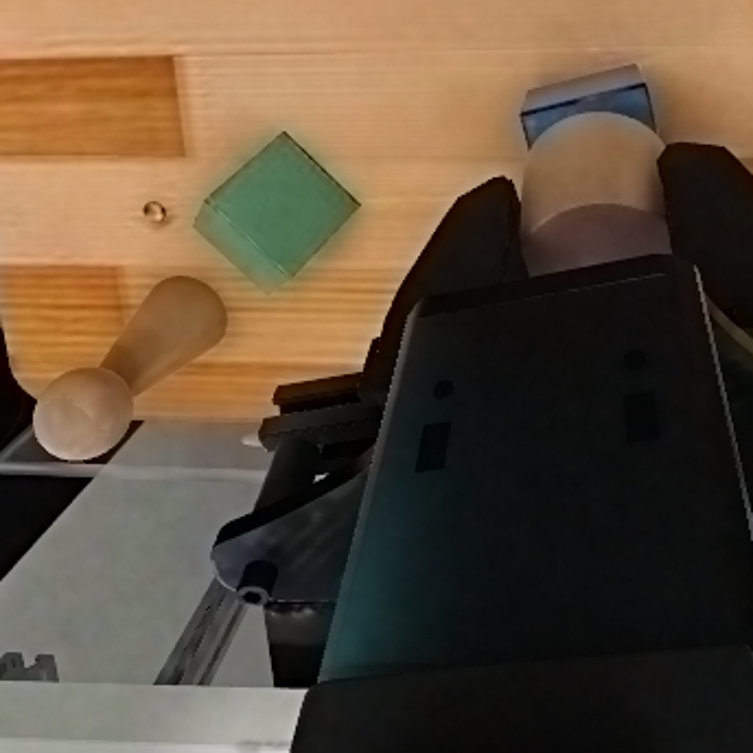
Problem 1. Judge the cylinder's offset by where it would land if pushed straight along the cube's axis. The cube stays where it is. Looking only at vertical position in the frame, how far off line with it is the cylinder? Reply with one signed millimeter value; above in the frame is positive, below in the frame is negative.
+3.6 mm
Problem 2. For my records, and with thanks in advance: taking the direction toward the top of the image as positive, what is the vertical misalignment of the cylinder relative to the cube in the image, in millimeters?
+3.6 mm
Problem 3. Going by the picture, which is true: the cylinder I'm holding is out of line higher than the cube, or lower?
higher
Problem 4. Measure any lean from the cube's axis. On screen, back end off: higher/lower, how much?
Lower, 16°
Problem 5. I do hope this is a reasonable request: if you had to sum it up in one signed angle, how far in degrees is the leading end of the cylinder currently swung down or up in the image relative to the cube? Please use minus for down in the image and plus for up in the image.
+16°
